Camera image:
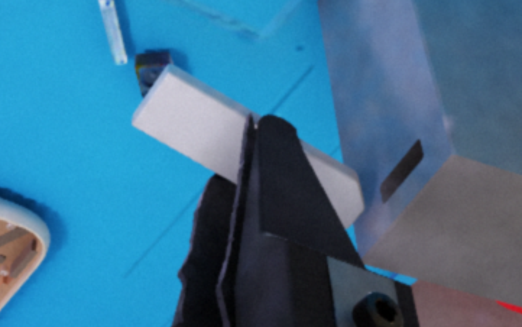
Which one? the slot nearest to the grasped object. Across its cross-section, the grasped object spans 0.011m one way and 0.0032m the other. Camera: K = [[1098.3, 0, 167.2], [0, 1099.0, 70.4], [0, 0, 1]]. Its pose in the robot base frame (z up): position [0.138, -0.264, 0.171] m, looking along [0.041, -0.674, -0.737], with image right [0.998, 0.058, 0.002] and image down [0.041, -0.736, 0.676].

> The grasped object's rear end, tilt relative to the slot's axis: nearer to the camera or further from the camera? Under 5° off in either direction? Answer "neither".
neither
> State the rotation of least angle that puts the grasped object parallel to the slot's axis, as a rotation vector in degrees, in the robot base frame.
[4, 11, 7]
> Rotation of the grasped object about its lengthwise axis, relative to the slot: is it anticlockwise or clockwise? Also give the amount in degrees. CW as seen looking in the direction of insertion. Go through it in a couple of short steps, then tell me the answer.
Across its leading end, its midline runs from (346, 226) to (370, 198)
Matched to the slot, that would run from (345, 223) to (370, 200)
So it's rolled about 13° anticlockwise
Final answer: Anticlockwise, 13°
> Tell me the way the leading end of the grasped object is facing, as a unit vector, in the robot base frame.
[0.88, -0.44, 0.20]
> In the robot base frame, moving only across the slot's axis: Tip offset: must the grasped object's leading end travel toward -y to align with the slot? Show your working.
Move toward the bottom of the picture ≈ -7.8 mm, along [-0.24, -0.69, 0.69]
Move further from the camera ≈ -7.1 mm, along [-0.23, -0.65, -0.73]
y: -7.8 × -0.69 + -7.1 × -0.65 = 10.0 mm
Final answer: No
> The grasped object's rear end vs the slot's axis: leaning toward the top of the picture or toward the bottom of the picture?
Up
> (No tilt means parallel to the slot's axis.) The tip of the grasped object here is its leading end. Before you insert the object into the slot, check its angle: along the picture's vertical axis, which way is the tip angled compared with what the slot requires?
Down
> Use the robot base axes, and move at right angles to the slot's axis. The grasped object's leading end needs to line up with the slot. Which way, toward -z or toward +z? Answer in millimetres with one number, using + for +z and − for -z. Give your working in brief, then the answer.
Move toward the bottom of the picture ≈ -7.8 mm, along [-0.24, -0.69, 0.69]
Move further from the camera ≈ -7.1 mm, along [-0.23, -0.65, -0.73]
z: -7.8 × 0.69 + -7.1 × -0.73 = -0.2 mm
Final answer: -0.2
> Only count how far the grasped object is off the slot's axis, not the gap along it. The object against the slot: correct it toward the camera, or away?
toward the camera
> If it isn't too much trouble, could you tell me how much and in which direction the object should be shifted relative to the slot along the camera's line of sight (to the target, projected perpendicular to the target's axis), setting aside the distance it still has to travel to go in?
7.1 mm toward the camera
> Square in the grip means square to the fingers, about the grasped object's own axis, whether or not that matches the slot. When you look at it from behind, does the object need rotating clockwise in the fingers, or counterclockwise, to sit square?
clockwise
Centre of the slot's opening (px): (401, 172)
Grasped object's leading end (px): (357, 212)
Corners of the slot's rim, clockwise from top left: (419, 137), (424, 156), (383, 205), (379, 186)
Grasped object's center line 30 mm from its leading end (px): (195, 118)
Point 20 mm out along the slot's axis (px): (282, 136)
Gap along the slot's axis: 1.5 mm
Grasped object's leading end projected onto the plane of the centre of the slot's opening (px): (366, 214)
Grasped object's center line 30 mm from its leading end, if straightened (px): (181, 161)
